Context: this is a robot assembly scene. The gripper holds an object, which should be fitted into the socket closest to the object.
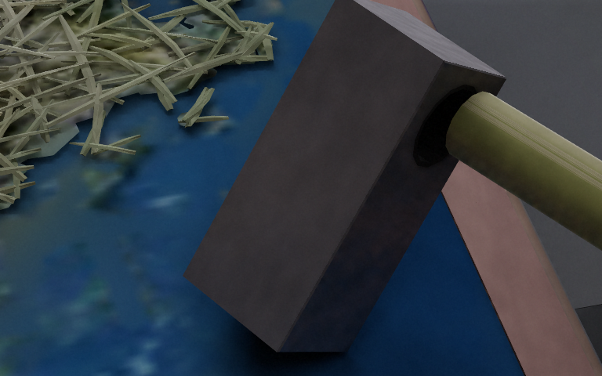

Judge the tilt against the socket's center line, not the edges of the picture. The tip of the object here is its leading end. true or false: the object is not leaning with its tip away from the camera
false

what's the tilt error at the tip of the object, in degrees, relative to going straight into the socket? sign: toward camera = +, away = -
-3°

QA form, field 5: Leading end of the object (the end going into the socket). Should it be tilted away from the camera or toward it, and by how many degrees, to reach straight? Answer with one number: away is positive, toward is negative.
-3°

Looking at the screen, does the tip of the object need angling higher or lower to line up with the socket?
Higher

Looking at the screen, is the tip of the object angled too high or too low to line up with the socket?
Too low

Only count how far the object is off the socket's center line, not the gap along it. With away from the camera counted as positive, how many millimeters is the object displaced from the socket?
4.4 mm

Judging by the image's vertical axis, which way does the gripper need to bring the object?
Down

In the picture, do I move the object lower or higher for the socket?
Move it lower in the picture.
